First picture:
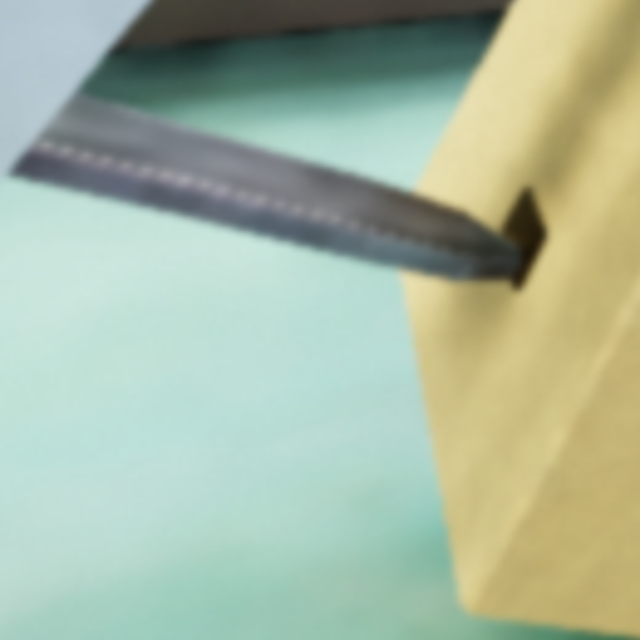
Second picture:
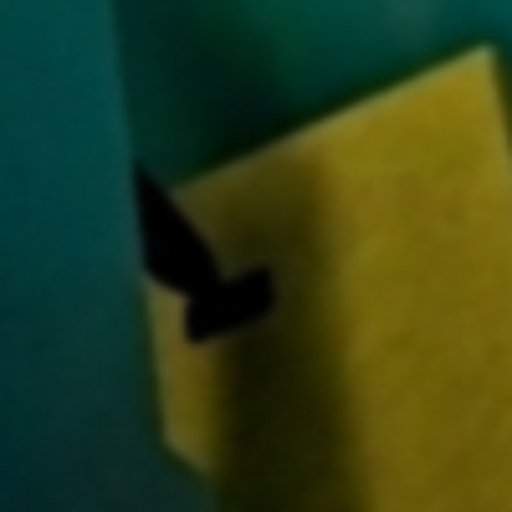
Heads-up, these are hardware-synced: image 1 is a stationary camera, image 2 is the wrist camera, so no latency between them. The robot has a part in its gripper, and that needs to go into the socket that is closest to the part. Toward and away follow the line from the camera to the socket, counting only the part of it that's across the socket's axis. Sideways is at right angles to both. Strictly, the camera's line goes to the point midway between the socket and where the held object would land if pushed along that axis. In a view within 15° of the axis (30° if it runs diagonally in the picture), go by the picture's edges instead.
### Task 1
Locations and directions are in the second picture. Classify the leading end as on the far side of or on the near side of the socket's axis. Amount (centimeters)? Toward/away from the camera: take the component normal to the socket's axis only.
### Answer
far side, 0.15 cm
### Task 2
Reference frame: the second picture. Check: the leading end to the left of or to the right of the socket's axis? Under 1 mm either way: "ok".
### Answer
ok
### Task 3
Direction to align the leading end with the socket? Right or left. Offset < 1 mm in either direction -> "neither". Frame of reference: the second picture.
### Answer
neither
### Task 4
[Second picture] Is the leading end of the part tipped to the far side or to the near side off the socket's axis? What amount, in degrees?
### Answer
near side, 1°
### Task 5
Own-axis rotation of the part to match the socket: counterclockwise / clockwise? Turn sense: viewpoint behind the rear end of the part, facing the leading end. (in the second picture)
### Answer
counterclockwise
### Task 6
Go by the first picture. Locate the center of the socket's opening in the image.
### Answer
(522, 237)
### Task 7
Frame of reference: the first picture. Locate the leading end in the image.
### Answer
(515, 262)
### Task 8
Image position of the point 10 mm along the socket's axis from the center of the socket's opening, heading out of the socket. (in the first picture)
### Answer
(374, 193)
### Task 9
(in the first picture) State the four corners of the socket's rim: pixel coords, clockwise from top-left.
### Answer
(527, 180), (549, 237), (516, 298), (496, 236)
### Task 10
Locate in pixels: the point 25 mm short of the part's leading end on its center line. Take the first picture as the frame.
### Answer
(99, 151)
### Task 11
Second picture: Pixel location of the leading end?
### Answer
(213, 298)
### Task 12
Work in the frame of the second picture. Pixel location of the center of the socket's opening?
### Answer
(228, 306)
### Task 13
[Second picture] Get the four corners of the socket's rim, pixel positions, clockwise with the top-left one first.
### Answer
(182, 302), (269, 263), (275, 310), (187, 349)
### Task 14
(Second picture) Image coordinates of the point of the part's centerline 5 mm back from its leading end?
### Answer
(175, 254)
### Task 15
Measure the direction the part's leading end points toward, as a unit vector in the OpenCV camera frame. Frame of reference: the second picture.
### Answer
[0.57, 0.65, 0.51]
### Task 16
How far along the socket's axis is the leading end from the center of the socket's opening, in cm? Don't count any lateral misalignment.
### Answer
0.00 cm
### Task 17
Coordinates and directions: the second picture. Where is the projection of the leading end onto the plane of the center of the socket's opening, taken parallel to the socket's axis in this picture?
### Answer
(213, 298)
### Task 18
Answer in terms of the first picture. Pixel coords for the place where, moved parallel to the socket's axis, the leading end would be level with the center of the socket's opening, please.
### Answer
(516, 263)
